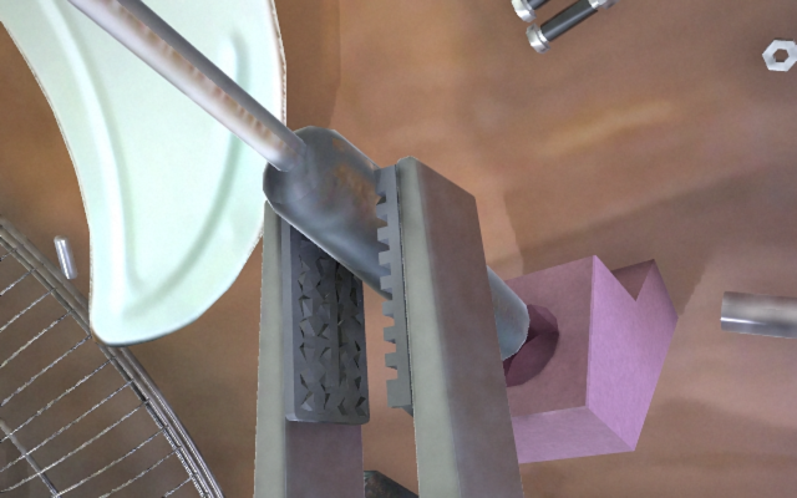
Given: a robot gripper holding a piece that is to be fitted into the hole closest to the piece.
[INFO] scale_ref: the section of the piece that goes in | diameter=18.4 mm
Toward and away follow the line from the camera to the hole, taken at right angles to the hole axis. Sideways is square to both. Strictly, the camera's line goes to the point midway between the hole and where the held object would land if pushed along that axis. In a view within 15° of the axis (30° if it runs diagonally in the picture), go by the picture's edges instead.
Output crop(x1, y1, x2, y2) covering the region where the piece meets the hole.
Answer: crop(430, 260, 600, 430)
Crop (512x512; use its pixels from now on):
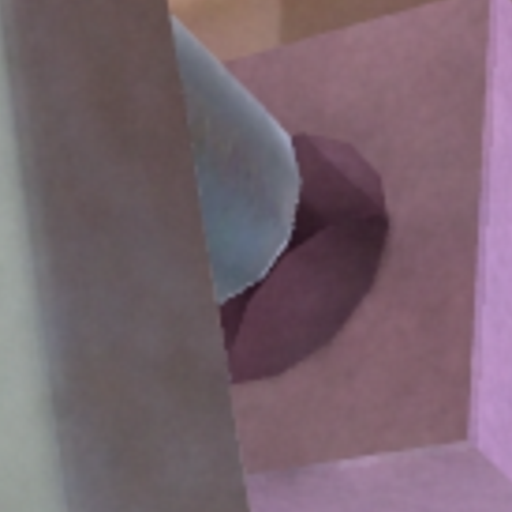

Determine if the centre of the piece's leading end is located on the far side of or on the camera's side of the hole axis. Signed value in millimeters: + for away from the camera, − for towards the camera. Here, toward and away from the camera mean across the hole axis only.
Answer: -0.5

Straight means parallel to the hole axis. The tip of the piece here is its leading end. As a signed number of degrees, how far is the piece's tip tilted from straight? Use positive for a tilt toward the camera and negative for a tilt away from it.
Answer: -15°

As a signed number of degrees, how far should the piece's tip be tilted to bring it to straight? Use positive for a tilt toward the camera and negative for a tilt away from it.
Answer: +15°
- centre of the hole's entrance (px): [262, 255]
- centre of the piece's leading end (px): [208, 213]
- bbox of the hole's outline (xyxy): [145, 133, 389, 385]
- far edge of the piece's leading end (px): [144, 154]
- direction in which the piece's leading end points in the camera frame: [0.52, 0.42, 0.74]

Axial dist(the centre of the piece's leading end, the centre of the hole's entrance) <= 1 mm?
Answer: no
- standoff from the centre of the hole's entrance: 7.9 mm
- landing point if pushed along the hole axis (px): [262, 262]
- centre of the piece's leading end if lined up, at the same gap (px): [209, 206]
